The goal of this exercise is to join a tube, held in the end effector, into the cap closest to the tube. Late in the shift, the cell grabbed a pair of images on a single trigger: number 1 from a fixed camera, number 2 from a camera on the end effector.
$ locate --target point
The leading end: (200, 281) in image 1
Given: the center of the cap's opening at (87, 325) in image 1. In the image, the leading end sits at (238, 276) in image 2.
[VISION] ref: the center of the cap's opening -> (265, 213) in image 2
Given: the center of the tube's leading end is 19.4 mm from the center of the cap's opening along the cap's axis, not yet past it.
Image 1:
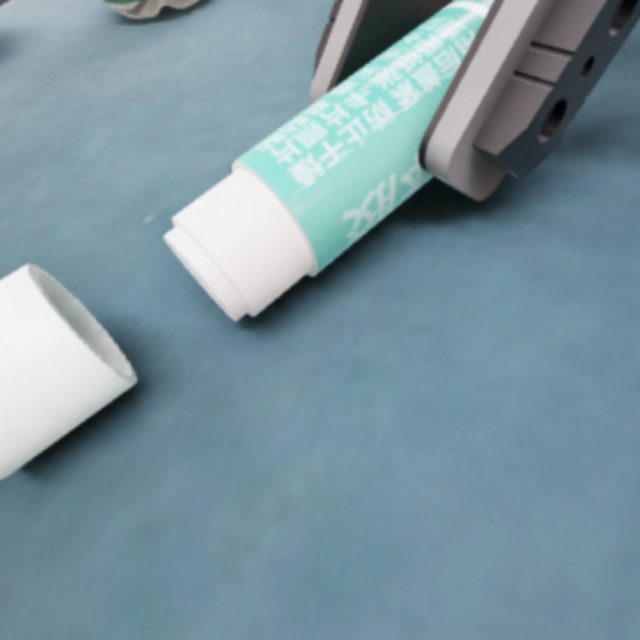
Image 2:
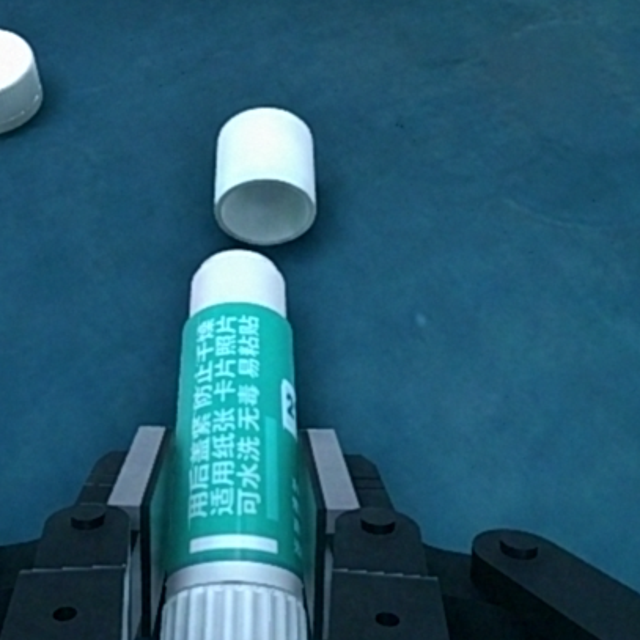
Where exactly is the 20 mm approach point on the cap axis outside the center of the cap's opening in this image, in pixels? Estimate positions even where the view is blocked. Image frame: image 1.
(186, 260)

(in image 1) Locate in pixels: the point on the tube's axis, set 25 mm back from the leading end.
(306, 197)

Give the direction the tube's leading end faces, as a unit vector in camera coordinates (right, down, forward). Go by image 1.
[-0.74, 0.65, -0.18]

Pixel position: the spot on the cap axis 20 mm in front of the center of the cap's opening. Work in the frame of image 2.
(264, 278)

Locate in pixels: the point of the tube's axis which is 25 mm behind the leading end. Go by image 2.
(237, 365)

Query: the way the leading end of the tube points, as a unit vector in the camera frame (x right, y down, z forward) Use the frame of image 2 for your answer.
[0.01, -0.76, 0.65]

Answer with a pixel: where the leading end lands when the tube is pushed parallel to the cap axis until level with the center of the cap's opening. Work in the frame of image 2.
(239, 214)

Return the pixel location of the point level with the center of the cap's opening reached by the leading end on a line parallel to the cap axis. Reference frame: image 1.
(101, 348)

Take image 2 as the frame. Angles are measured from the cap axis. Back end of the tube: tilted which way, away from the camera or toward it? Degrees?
Toward the camera, 4°

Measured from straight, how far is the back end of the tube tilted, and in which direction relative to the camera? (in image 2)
4°, toward the camera

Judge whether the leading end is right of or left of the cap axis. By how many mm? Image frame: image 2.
left, 6.2 mm

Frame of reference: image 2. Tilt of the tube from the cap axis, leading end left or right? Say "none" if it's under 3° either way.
none

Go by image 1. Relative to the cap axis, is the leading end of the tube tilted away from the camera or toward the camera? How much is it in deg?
away, 2°

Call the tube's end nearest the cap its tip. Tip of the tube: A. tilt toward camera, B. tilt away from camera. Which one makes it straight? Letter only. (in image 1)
A
